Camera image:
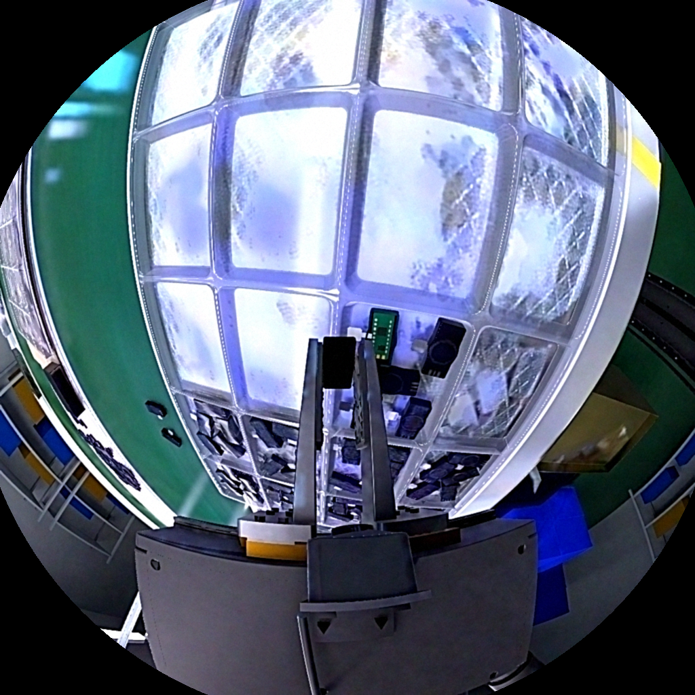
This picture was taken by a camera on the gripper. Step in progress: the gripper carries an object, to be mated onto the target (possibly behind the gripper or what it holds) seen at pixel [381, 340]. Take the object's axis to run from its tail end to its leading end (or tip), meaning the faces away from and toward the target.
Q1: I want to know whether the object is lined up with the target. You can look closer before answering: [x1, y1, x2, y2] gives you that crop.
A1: [280, 250, 440, 410]
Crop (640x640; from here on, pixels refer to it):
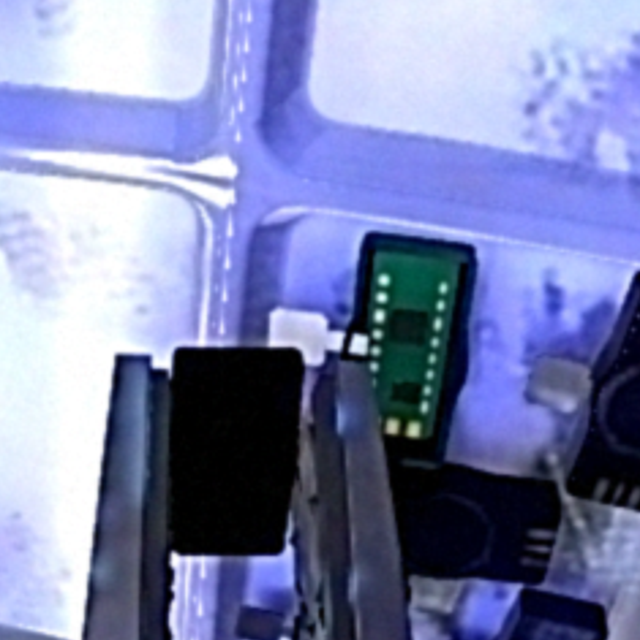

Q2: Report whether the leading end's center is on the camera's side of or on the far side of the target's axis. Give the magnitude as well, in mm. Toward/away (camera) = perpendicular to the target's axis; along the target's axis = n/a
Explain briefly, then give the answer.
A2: Leading end at (232, 454), target at (404, 362)
Gap along the axis ≈ 17.1 mm
Pushed straight on, it lands at (256, 384)
Its miss has a component of 54.7 px away from the camera
Scale that way ≈ 6.4 px/mm
Offset = 54.7 / 6.4 = 8.5 mm
So: Far side, 8.5 mm

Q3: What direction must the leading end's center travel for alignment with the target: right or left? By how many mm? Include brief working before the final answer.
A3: Leading end at (232, 454), target at (404, 362)
Gap along the axis ≈ 17.1 mm
Pushed straight on, it lands at (256, 384)
Its miss has a component of 139.6 px left
Scale that way ≈ 7.43 px/mm
Offset = 139.6 / 7.43 = 18.8 mm
So: Right, 18.8 mm

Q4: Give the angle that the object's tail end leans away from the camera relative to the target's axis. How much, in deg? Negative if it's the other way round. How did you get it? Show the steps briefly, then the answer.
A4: If it were straight, the object would be seen about 36° from end-on
It's seen about 43° from end-on
Its tail end leans 43 - 36 = 7° away from the camera, so its leading end points towards the camera
So: 7

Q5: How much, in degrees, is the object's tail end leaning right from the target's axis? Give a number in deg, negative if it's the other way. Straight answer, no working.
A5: 14

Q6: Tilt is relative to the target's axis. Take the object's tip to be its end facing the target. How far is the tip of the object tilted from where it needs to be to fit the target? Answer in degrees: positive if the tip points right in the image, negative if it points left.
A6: -14°

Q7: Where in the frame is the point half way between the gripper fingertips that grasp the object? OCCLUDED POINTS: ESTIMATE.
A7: (235, 418)

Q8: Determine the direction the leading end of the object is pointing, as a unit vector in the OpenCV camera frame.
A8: [-0.06, -0.63, 0.77]
